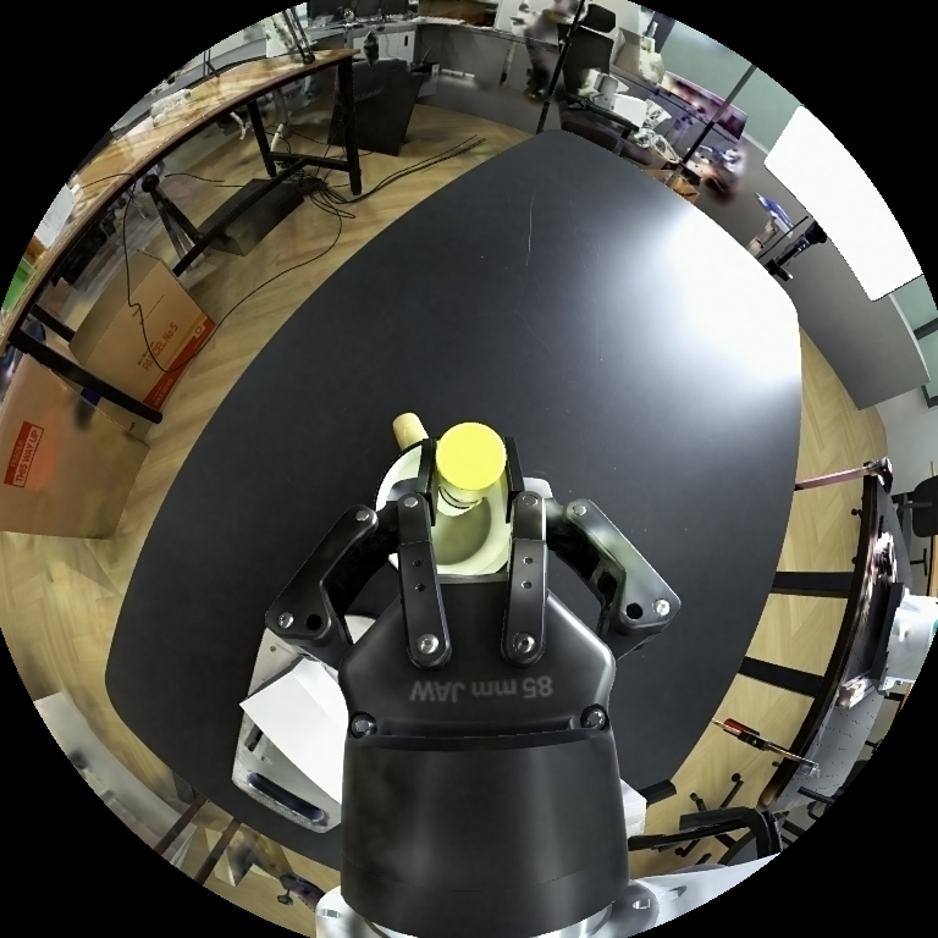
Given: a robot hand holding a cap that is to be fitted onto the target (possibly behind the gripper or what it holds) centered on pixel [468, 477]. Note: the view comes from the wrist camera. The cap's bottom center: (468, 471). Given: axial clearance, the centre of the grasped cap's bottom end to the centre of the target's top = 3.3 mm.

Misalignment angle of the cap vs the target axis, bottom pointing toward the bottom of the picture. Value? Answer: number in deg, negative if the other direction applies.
+3

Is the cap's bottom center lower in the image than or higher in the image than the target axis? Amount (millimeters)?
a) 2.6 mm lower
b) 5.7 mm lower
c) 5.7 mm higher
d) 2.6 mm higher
d

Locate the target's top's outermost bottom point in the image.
(468, 501)

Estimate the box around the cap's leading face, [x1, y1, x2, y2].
[438, 442, 498, 500]

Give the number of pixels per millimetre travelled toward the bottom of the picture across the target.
1.9

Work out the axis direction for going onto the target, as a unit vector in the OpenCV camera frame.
[-0.13, 0.18, 0.97]

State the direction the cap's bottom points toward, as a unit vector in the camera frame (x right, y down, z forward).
[-0.04, 0.23, 0.97]

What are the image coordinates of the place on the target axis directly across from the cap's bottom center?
(469, 476)

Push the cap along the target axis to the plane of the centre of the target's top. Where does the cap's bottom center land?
(467, 472)

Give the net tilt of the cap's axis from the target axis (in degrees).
6°
